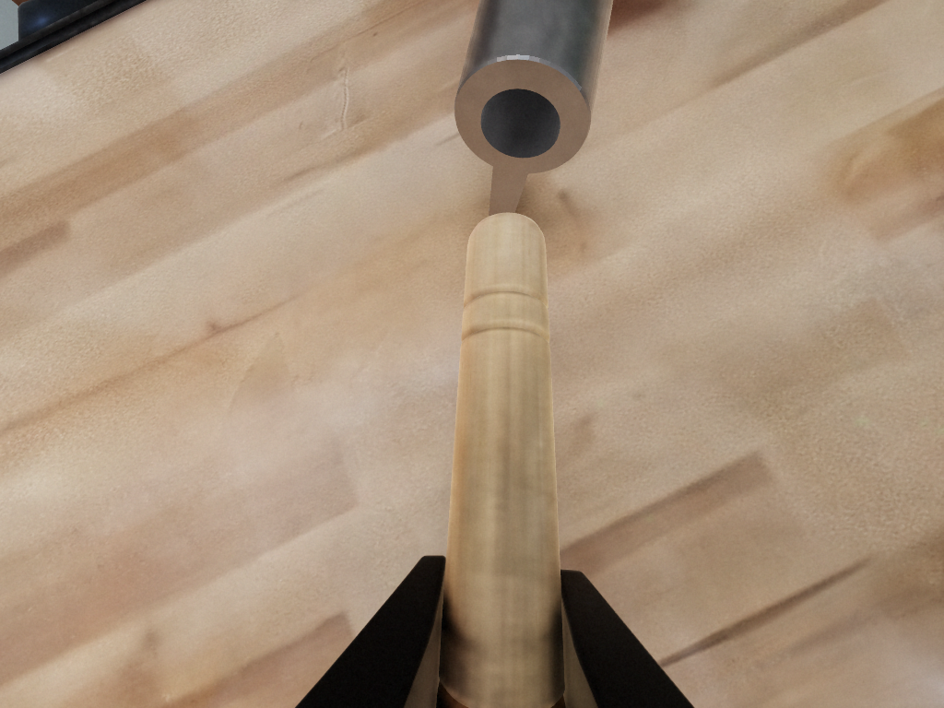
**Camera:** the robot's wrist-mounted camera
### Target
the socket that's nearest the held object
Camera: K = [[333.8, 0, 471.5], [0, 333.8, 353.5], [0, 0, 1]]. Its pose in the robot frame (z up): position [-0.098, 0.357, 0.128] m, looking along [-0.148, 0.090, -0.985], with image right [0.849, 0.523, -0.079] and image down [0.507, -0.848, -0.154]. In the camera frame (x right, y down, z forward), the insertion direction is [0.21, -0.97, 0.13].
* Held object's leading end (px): (506, 232)
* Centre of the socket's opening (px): (519, 127)
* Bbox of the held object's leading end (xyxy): [472, 206, 540, 254]
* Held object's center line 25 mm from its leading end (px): (504, 337)
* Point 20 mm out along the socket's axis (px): (501, 209)
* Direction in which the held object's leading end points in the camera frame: [0.05, -0.93, 0.36]
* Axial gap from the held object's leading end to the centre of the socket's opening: 24.0 mm
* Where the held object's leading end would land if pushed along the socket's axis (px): (526, 135)

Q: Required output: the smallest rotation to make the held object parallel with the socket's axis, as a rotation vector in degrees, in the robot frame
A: [12, 4, -10]

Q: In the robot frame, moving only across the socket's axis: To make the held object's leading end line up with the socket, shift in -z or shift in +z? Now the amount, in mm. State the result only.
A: 2.0 mm +z

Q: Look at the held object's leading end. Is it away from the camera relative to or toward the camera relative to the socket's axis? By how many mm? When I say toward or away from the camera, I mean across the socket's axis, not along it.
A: 1.8 mm away

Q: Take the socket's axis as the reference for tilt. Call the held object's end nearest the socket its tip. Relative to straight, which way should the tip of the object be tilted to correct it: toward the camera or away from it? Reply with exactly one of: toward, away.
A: toward

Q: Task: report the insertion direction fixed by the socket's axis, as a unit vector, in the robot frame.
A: [-0.33, 0.94, 0.00]

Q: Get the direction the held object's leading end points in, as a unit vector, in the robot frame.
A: [-0.48, 0.85, -0.22]

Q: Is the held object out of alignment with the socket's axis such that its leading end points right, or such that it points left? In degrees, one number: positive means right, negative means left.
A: -9

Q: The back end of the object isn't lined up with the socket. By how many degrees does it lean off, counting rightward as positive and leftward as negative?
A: +9°

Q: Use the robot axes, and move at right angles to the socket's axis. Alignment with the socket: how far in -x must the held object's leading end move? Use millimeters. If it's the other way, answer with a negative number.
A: 1.7
